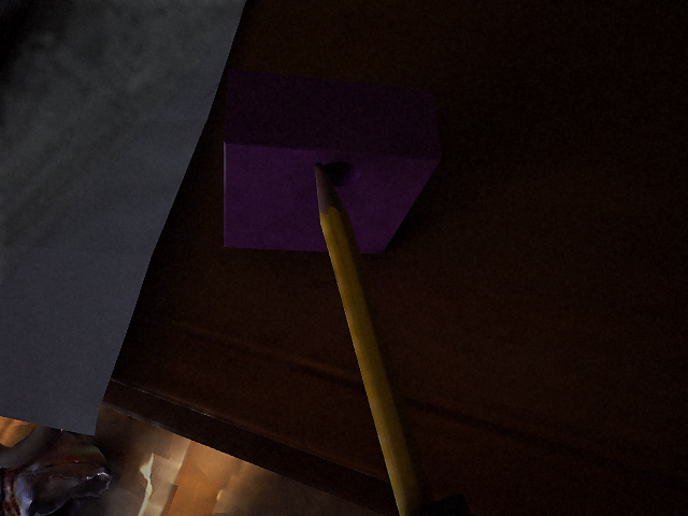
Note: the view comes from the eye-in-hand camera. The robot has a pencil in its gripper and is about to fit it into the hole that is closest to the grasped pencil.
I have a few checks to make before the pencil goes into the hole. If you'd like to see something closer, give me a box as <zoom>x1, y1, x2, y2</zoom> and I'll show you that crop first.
<zoom>200, 120, 390, 310</zoom>
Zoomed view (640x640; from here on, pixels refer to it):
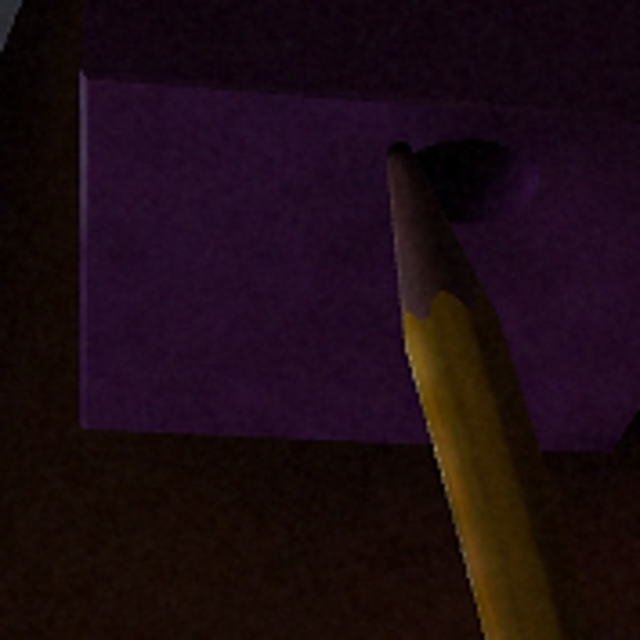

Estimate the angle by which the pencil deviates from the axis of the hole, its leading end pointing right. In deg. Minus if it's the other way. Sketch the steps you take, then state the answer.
Leading end at (397, 144)
30 mm back along its center line: (493, 489)
If it were straight, that would be at (406, 508)
The difference has a component of 87.6 px right
At about 14.35 px/mm, that's 87.6 / 14.35 = 6.1 mm
Its tail end leans asin(6.1 / 30) = 12° that way, so its leading end points left
So: -12

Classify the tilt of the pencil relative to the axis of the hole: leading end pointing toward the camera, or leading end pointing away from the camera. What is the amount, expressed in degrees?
Away, 3°

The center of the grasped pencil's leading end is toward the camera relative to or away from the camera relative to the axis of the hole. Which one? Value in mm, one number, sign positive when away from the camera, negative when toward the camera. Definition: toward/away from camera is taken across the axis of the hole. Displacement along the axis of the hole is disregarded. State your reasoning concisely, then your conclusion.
Leading end at (397, 144), hole at (465, 183)
Gap along the axis ≈ 1.8 mm
Pushed straight in, it lands at (396, 124)
Its miss has a component of 60.4 px toward the camera
Scale that way ≈ 7.1 px/mm
Offset = 60.4 / 7.1 = 8.5 mm
So: -8.5
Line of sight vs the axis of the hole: 57°
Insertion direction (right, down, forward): [-0.04, -0.91, 0.41]
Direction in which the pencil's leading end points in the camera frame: [-0.24, -0.87, 0.43]
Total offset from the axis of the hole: 10.0 mm
